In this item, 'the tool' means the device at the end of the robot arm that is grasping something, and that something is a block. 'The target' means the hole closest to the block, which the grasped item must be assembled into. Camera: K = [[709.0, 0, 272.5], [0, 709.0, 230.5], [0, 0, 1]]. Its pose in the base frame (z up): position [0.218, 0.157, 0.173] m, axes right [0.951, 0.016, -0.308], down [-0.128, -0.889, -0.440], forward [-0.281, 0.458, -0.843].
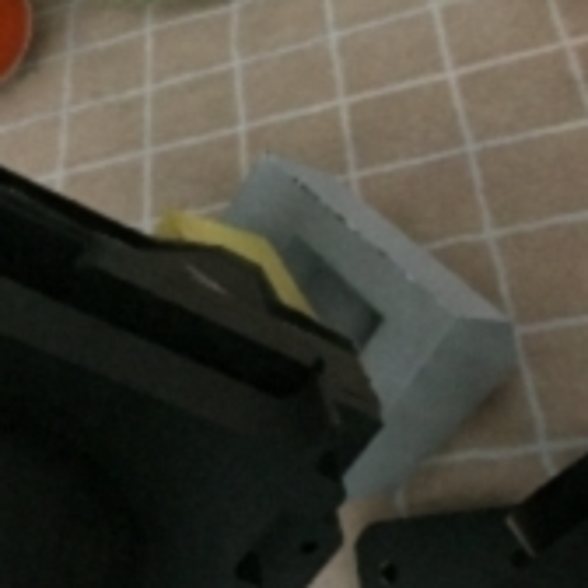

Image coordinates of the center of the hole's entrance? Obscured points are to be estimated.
(301, 327)

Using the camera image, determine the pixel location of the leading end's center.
(255, 322)

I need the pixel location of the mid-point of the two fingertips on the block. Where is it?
(209, 304)

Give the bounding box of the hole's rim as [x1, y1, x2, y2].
[228, 232, 388, 429]

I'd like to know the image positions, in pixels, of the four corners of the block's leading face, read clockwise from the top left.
(266, 237), (320, 316), (244, 415), (202, 327)

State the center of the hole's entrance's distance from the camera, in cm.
20.5 cm

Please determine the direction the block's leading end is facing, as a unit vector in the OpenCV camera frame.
[0.74, 0.29, 0.61]

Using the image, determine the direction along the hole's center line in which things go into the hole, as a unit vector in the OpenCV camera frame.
[0.62, 0.14, 0.77]

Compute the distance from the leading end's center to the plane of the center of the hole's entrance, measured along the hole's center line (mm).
13.2 mm

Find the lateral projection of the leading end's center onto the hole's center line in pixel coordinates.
(273, 326)

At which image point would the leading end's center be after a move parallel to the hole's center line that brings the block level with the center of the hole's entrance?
(284, 324)

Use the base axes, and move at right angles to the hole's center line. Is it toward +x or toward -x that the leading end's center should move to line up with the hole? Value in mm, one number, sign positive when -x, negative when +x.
-5.7

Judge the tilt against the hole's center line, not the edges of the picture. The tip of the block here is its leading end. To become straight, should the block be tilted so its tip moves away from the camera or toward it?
It should be tilted so its tip moves away from the camera.

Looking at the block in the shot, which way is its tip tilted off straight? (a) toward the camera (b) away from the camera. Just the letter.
a

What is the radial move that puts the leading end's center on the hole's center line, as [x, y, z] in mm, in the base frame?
[5.7, -2.1, 1.7]

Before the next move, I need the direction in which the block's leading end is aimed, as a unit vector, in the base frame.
[0.49, 0.03, -0.87]

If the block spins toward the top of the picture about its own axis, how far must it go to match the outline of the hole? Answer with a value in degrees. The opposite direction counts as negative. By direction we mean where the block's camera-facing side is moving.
3

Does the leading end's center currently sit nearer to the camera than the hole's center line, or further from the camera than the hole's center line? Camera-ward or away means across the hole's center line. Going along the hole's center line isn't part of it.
further

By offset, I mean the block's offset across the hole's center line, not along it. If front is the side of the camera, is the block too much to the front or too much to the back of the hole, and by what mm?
Too much to the back, 6.2 mm.

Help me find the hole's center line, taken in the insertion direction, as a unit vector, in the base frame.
[0.35, 0.24, -0.90]
